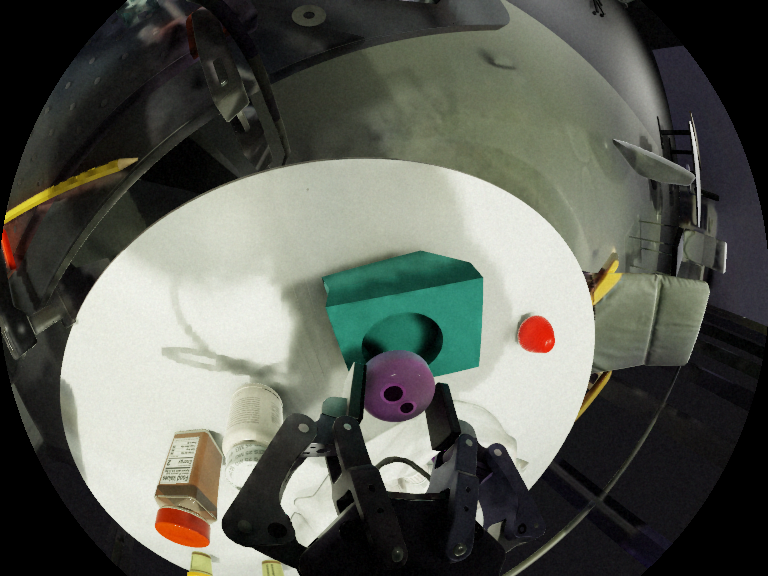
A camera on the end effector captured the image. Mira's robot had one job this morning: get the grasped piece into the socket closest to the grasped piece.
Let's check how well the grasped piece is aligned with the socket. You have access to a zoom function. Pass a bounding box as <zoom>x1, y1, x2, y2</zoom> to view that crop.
<zoom>320, 260, 480, 420</zoom>
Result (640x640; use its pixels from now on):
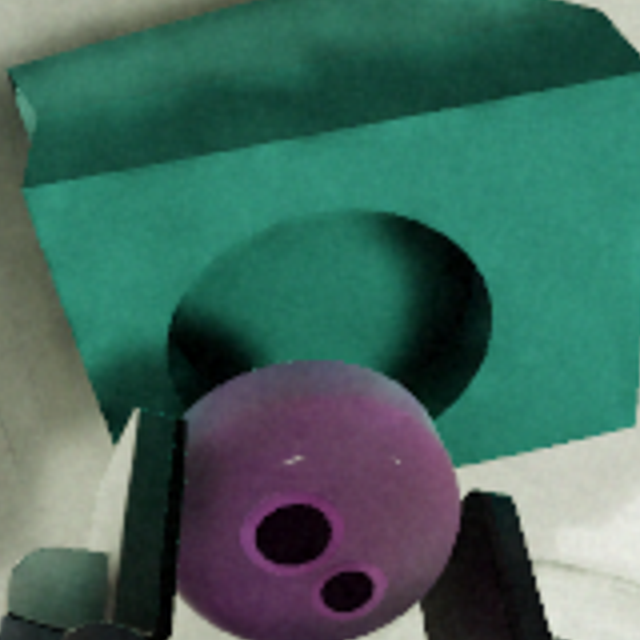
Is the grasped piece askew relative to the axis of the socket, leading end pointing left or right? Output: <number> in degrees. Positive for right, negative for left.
-4
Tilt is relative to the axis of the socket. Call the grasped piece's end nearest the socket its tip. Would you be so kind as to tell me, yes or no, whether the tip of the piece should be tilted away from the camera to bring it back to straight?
No
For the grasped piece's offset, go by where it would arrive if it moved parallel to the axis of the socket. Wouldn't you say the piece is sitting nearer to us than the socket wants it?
No
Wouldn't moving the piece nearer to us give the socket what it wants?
Yes
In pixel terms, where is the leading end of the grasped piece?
(297, 484)
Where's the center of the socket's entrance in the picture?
(330, 346)
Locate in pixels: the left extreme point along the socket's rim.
(166, 371)
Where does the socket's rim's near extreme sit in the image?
(311, 210)
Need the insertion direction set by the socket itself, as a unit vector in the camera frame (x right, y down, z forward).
[-0.07, -0.48, 0.88]
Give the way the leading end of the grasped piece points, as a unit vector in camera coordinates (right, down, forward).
[-0.11, -0.25, 0.96]
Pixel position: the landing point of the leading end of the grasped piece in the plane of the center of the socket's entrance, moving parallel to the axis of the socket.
(288, 422)
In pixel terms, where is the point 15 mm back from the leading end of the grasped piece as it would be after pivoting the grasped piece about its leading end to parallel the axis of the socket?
(307, 560)
